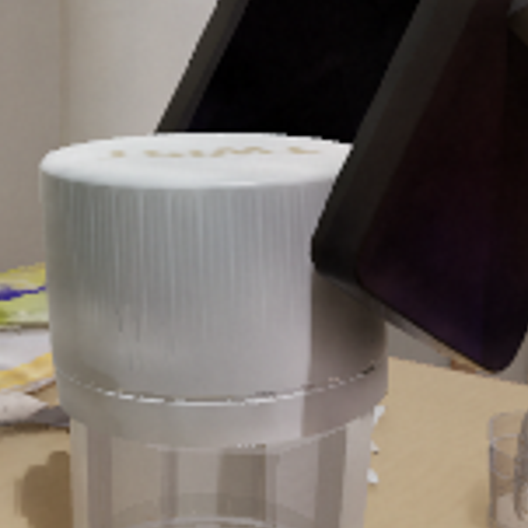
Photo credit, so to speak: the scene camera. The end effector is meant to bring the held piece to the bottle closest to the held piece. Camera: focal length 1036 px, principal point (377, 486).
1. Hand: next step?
Swing the held piece's upper end 5° right, pivoting on its bottom. Shift the held piece 1.6 mm away from the camera. Then push it straight on.
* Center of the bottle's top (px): (219, 406)
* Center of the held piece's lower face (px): (225, 382)
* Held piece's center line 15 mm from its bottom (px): (216, 228)
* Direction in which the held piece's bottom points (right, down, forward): [-0.01, 0.90, 0.43]
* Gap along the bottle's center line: 3.1 mm
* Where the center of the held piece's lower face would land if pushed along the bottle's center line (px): (225, 411)
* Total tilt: 5°
